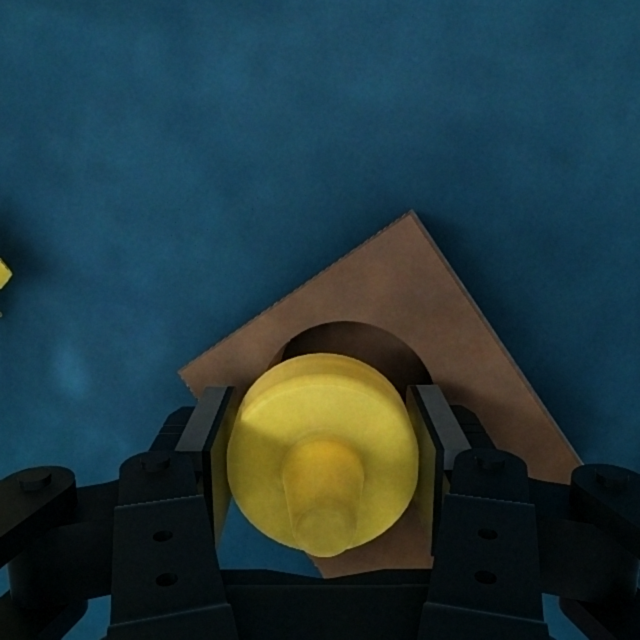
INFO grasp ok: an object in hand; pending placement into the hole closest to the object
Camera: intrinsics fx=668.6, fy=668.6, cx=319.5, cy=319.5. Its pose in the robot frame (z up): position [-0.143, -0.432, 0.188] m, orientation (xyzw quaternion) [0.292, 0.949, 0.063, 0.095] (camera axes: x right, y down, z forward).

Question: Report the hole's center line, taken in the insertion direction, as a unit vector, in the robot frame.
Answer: [0.00, 0.00, -1.00]
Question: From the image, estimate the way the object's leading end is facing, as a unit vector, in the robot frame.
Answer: [0.08, -0.15, -0.99]
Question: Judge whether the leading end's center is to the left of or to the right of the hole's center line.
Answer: left
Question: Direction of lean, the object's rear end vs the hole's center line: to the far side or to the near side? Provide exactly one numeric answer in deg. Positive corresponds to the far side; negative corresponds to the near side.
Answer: 1
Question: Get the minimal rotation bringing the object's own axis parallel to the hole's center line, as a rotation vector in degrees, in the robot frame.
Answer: [8, 4, 0]
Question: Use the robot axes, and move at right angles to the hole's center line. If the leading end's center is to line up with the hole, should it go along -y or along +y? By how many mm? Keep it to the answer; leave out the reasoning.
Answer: +y, 0.1 mm
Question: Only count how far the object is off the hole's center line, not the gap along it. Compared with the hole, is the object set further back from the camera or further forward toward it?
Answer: Further back
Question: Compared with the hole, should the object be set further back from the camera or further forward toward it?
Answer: Further forward
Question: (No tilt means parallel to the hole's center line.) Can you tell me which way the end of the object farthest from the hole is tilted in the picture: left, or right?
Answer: Right
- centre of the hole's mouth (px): (346, 409)
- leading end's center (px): (322, 436)
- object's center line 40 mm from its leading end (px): (324, 532)
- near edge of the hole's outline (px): (378, 326)
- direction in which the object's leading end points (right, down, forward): [0.00, -0.25, 0.97]
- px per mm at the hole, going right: 4.0
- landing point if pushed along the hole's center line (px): (329, 420)
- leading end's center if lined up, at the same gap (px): (341, 425)
